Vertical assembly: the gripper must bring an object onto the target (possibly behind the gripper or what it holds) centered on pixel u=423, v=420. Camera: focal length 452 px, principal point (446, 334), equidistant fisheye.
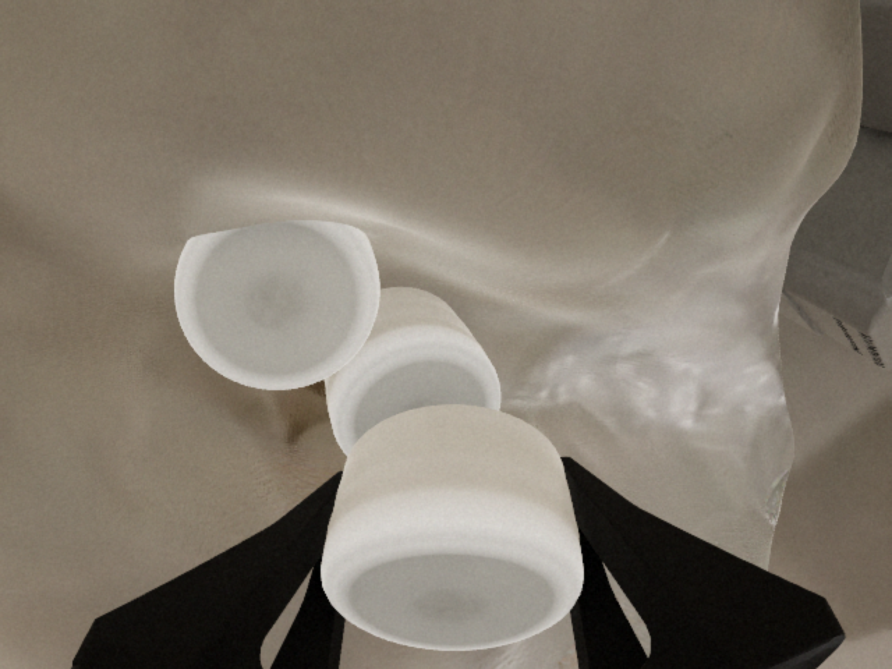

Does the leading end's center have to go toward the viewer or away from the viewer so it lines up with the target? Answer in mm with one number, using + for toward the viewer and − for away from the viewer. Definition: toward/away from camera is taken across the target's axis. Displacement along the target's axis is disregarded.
-0.7
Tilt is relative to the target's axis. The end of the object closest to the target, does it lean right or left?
It leans right.
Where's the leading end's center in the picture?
(453, 492)
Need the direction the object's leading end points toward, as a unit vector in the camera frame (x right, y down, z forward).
[0.03, -0.47, 0.88]
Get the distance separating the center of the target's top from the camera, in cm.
13.3 cm
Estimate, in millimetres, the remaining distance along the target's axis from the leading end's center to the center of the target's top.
30.1 mm
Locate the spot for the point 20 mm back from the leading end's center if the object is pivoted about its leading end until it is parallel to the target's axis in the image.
(483, 555)
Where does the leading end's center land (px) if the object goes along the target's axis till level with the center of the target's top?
(421, 419)
